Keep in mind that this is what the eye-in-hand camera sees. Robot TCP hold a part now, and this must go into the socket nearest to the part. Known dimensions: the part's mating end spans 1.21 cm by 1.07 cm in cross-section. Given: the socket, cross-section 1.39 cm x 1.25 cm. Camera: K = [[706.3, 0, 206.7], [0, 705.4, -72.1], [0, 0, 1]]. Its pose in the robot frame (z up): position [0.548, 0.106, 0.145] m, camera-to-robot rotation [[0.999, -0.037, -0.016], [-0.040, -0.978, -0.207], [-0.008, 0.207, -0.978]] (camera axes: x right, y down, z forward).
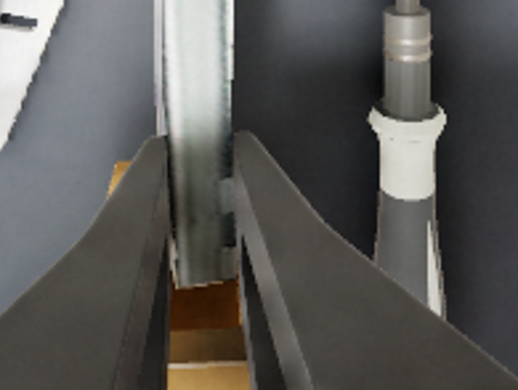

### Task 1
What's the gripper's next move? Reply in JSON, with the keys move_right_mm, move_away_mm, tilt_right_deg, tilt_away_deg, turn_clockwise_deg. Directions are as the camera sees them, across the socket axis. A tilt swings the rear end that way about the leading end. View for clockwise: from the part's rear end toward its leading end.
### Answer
{"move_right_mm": -0.1, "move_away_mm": -4.3, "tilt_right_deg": -1, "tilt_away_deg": 0, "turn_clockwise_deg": 12}
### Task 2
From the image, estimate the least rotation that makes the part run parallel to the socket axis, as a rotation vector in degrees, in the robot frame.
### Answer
[0, 0, 1]
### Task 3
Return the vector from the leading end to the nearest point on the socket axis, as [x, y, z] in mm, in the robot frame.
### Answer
[0.2, 0.0, 4.3]
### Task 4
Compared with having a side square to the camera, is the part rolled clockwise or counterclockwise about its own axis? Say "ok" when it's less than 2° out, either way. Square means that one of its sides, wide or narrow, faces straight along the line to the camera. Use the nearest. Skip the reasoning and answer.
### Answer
counterclockwise
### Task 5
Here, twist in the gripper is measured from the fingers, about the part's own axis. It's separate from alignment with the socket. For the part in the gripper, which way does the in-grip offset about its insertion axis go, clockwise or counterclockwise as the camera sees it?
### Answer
counterclockwise
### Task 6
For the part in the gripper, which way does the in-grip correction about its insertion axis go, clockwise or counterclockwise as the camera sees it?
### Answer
clockwise
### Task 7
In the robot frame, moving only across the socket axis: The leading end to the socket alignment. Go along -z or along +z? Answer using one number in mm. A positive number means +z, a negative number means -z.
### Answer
4.3
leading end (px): (200, 264)
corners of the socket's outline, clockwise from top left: (165, 270), (237, 268), (241, 328), (160, 331)
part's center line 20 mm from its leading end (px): (196, 157)
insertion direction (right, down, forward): [0.04, 0.98, 0.21]
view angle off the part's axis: 53°
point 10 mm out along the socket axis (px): (198, 244)
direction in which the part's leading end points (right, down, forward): [0.02, 0.98, 0.20]
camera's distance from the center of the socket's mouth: 13.1 cm
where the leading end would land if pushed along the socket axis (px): (200, 279)
